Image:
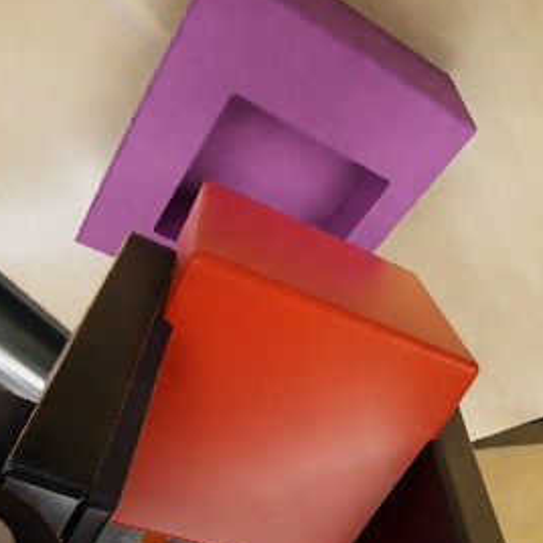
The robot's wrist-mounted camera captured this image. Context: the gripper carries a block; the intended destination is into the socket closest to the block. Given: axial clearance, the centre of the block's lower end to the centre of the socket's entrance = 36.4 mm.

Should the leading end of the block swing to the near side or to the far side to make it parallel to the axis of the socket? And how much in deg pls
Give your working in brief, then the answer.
If it were straight, the block would be seen about 44° from end-on
It's seen about 28° from end-on
Its tail end leans 44 - 28 = 16° to the near side, so its leading end points to the far side
So: near side, 16 degrees
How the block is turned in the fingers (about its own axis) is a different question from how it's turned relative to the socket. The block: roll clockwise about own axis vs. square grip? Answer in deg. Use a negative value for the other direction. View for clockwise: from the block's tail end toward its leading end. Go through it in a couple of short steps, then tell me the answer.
Across its leading end, its midline runs from x=157, y=282 to x=364, y=363
Square in the fingers, that would run from x=161, y=274 to x=360, y=369
So it's rolled about 5° counterclockwise
So: -5
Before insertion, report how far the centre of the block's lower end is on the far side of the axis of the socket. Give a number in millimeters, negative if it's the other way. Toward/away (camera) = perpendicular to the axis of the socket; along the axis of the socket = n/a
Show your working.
Leading end at x=267, y=325, socket at x=270, y=207
Gap along the axis ≈ 36.4 mm
Pushed straight in, it lands at x=272, y=192
Its miss has a component of 15.1 px to the near side
Scale that way ≈ 4.45 px/mm
Offset = 15.1 / 4.45 = 3.4 mm
So: -3.4
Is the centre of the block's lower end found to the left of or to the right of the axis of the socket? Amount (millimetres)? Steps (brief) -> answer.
Leading end at x=267, y=325, socket at x=270, y=207
Gap along the axis ≈ 36.4 mm
Pushed straight in, it lands at x=272, y=192
Its miss has a component of 1.5 px right
Scale that way ≈ 5.27 px/mm
Offset = 1.5 / 5.27 = 0.3 mm
So: right, 0.3 mm
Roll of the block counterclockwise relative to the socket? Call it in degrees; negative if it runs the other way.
+4
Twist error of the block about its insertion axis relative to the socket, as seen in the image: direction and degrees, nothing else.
counterclockwise 4°
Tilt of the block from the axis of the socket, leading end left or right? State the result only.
left
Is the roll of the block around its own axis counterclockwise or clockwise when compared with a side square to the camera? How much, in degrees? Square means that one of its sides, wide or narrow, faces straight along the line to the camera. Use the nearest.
clockwise, 31 degrees
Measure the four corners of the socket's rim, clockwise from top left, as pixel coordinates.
x=232, y=90, x=391, y=182, x=299, y=297, x=151, y=231
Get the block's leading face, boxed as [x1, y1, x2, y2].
[113, 175, 418, 444]
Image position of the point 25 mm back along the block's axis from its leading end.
x=278, y=431
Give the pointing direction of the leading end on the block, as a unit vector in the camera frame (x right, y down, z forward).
[-0.17, -0.40, 0.90]
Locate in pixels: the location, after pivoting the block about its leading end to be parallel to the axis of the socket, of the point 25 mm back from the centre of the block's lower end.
x=261, y=477
